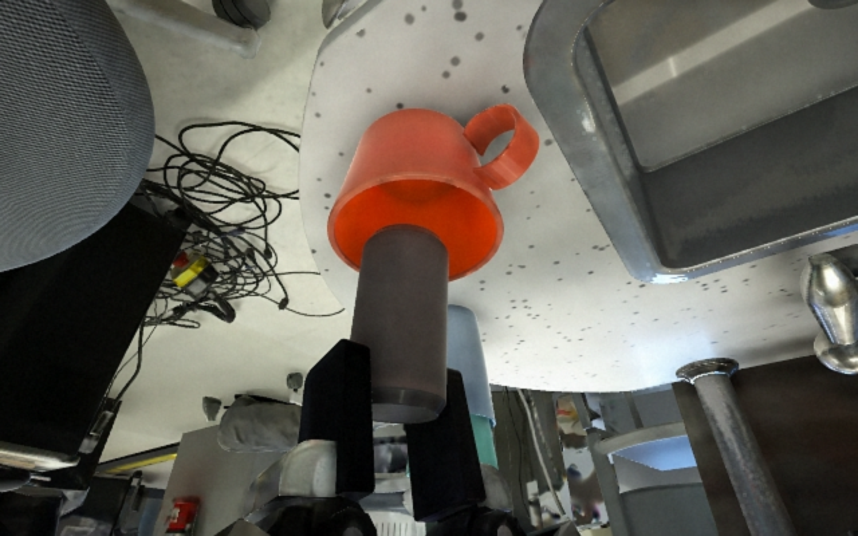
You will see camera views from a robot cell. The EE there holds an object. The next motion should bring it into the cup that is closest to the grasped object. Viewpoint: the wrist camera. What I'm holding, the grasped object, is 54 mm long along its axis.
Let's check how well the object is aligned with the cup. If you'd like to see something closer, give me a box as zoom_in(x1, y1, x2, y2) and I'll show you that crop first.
zoom_in(230, 90, 630, 490)
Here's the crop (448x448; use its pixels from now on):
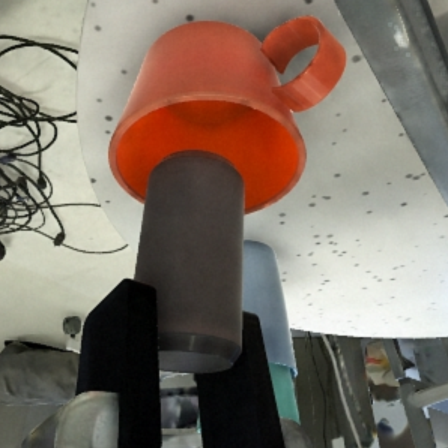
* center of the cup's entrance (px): (207, 167)
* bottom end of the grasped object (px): (197, 174)
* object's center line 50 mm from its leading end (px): (183, 346)
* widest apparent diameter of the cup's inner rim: 183 px
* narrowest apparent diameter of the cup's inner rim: 115 px
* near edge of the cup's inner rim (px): (209, 100)
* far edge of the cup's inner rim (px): (206, 216)
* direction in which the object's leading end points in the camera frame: [0.04, -0.86, 0.52]
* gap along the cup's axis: 2.8 mm
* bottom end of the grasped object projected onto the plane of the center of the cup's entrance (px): (197, 166)
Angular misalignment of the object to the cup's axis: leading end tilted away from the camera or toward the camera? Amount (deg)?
toward, 4.1°
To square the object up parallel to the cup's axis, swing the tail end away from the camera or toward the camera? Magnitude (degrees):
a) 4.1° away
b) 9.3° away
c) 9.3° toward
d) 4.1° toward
d
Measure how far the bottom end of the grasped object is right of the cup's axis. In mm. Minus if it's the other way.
-3.1
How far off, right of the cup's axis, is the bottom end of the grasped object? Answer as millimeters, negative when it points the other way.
-3.1
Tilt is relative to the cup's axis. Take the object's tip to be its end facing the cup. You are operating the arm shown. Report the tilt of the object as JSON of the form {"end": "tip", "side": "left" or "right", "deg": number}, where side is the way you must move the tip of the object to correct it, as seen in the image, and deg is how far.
{"end": "tip", "side": "left", "deg": 2.8}
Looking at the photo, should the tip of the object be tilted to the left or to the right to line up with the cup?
To the left.
